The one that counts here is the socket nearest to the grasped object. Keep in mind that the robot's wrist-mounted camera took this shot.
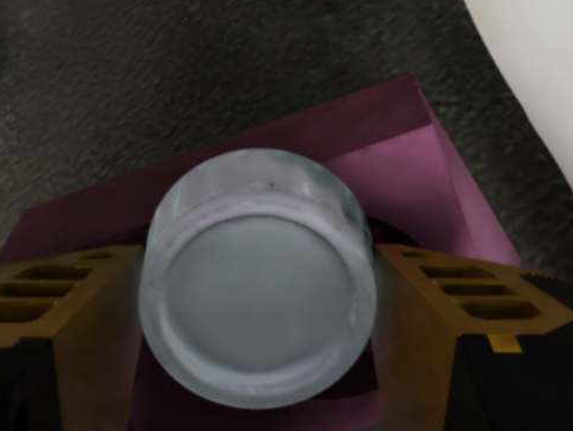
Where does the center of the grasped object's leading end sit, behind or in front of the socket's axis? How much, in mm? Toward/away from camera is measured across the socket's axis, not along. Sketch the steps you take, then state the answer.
Leading end at (260, 254), socket at (330, 310)
Gap along the axis ≈ 6.8 mm
Pushed straight in, it lands at (260, 237)
Its miss has a component of 76.1 px toward the viewer
Scale that way ≈ 3.91 px/mm
Offset = 76.1 / 3.91 = 19.5 mm
=> 19.5 mm in front
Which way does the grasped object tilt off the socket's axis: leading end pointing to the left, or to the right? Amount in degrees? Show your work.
Leading end at (260, 254)
20 mm back along its center line: (258, 300)
If it were straight, that would be at (258, 313)
The difference has a component of 1.2 px to the right
At about 5.5 px/mm, that's 1.2 / 5.5 = 0.2 mm
Its tail end leans asin(0.2 / 20) = 1° that way, so its leading end points to the left
=> 1° left
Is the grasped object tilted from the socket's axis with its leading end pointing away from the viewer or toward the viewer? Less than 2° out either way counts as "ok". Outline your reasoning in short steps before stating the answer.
If it were straight, the grasped object would be seen about 32° from end-on
It's seen about 24° from end-on
Its tail end leans 32 - 24 = 8° toward the viewer, so its leading end points away from the viewer
=> Away
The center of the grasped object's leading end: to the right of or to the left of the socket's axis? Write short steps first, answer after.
Leading end at (260, 254), socket at (330, 310)
Gap along the axis ≈ 6.8 mm
Pushed straight in, it lands at (260, 237)
Its miss has a component of 66.9 px to the left
Scale that way ≈ 4.6 px/mm
Offset = 66.9 / 4.6 = 14.5 mm
=> Left
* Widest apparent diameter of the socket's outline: 225 px
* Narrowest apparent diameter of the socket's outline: 186 px
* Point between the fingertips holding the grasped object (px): (260, 276)
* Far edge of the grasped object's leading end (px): (265, 354)
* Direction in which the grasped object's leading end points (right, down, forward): [-0.05, -0.25, 0.97]
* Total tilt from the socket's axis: 8°
